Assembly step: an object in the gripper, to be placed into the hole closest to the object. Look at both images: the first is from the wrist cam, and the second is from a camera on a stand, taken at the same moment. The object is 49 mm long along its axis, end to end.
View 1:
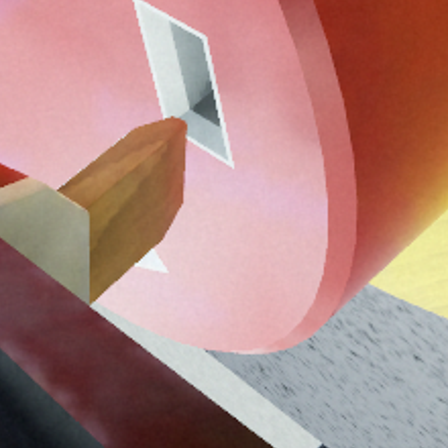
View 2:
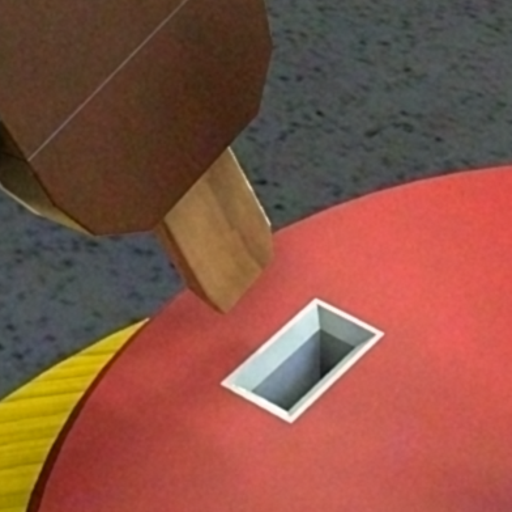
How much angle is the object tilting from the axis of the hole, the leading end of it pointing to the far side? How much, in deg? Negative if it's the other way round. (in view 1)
+20
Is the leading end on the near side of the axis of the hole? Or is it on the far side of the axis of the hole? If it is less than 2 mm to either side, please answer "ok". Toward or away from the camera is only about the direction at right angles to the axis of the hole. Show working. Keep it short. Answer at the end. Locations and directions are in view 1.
View 1: leading end at [178, 159], hole at [184, 84]
View 2: leading end at [246, 285], hole at [303, 358]
Let g be the gap along the axis, d the offset away from view 1's camera, and s the offset downward in view 1
s ≈ 4.1 mm
In view 1 it looks 3.7 mm out along the axis: 0.91 g + 0.42 d - 0.01 s = 3.7
In view 2 it looks -5.1 mm across the axis (right is positive): 0.98 d - 0.19 s = -5.1
Solving: g = 6.1 mm, d = -4.4 mm
Answer: near side
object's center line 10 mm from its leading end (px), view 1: [97, 228]
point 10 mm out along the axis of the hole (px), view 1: [89, 160]
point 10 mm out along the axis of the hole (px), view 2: [302, 275]
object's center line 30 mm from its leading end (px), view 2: [105, 37]
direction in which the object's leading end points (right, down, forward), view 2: [0.31, 0.70, 0.64]
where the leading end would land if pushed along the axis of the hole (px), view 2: [248, 335]
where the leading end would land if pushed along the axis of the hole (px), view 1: [238, 109]
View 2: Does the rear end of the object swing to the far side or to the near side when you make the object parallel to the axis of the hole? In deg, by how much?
far side, 4°
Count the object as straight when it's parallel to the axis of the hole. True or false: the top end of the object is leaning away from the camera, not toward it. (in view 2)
False
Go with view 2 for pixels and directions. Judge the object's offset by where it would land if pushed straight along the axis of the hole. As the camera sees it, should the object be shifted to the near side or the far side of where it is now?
the near side
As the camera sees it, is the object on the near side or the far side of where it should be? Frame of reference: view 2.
the far side
